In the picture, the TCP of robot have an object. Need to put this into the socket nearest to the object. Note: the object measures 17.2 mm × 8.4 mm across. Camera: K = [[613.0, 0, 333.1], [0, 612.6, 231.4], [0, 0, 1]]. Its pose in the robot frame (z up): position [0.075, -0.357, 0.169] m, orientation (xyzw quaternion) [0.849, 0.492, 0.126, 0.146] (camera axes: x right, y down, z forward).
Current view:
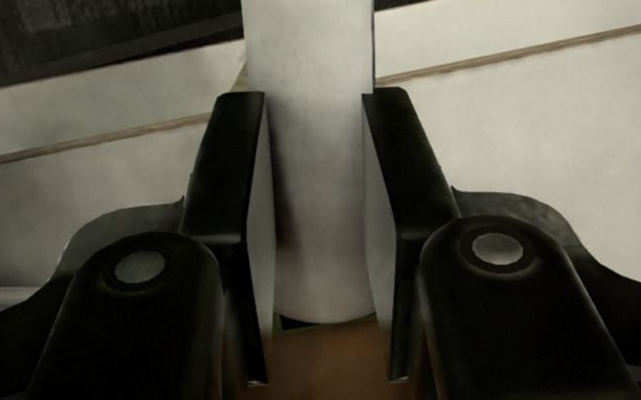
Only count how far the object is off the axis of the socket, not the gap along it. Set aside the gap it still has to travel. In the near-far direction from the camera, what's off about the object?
It's too near the camera.

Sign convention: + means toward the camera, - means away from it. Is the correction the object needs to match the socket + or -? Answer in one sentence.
The correction is -.

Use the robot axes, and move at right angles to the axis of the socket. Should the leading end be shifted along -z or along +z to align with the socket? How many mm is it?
-z, 7.2 mm

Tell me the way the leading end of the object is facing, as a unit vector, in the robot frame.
[0.89, -0.45, 0.02]

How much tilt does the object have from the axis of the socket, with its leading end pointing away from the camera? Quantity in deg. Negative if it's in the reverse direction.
-1.0

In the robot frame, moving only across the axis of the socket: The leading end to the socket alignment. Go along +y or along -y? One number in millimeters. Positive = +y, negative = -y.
0.0

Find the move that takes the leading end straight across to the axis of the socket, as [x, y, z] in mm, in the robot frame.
[0.0, 0.0, -7.2]

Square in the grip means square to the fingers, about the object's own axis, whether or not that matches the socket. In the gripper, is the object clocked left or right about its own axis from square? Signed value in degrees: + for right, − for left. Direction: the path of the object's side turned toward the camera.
-8.9

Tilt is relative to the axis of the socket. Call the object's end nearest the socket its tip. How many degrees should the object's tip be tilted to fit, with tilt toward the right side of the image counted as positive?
6.8°

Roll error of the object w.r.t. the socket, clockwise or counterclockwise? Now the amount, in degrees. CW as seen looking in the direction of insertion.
Clockwise, 9.9°

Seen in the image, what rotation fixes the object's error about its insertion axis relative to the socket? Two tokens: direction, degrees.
anticlockwise 9.9

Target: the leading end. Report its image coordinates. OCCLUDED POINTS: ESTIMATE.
[327, 319]

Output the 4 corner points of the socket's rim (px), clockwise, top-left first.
[277, 305], [374, 288], [381, 313], [276, 331]

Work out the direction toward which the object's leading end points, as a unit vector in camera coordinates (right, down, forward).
[0.04, 0.93, 0.35]

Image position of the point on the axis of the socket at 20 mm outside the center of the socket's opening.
[307, 205]

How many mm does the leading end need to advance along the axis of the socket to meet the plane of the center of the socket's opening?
2.1 mm

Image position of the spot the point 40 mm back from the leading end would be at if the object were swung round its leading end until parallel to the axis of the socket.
[282, 76]

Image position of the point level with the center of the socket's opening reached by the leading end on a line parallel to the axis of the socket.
[329, 330]
